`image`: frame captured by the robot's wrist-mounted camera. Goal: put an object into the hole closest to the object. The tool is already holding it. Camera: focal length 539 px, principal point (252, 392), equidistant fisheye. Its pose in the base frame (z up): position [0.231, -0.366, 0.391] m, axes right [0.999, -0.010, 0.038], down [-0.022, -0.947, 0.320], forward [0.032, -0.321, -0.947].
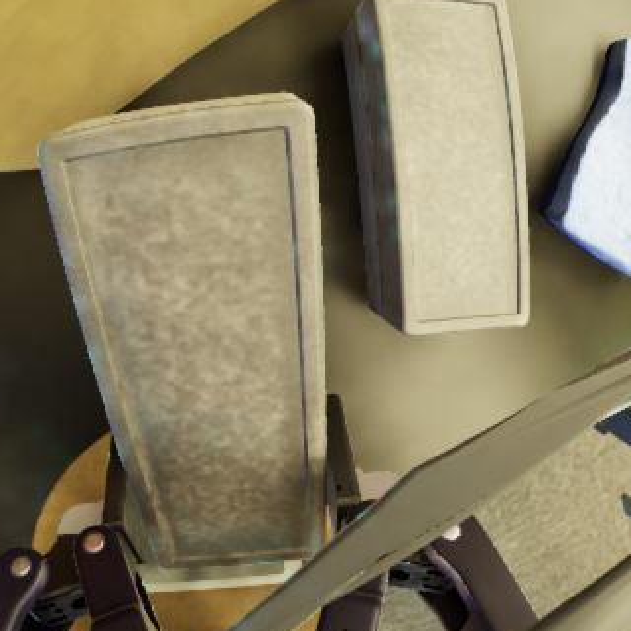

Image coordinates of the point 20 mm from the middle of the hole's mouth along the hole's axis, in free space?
(191, 512)
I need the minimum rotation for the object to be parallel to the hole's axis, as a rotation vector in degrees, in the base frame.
[14, 2, -1]
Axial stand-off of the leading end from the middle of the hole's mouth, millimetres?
5.2 mm
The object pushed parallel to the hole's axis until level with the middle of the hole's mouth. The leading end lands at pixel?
(242, 539)
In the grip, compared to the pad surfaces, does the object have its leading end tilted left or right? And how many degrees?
Left, 0.7°
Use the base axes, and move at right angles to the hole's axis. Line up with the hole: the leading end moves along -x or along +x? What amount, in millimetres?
-x, 14.0 mm
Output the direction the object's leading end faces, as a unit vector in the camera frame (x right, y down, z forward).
[0.10, 0.81, 0.57]
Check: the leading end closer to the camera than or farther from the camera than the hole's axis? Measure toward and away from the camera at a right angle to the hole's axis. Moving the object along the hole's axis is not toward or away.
Closer
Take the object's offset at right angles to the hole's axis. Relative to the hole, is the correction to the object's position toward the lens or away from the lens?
Away from the lens
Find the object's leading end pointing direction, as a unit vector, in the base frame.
[0.10, -0.96, -0.28]
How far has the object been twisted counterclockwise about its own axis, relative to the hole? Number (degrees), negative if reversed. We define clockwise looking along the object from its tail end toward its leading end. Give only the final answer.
-1.2
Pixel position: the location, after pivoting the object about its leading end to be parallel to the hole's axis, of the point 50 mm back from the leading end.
(225, 445)
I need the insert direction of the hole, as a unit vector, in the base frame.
[0.07, -0.86, -0.50]
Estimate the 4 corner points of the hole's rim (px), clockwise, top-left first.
(125, 508), (276, 495), (285, 573), (122, 584)
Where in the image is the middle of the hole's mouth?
(201, 540)
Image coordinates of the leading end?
(241, 533)
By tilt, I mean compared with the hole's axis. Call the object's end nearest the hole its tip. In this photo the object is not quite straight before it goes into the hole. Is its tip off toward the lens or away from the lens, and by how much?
Toward the lens, 13.9°
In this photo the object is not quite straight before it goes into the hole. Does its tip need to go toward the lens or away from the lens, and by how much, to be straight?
Away from the lens, 13.9°
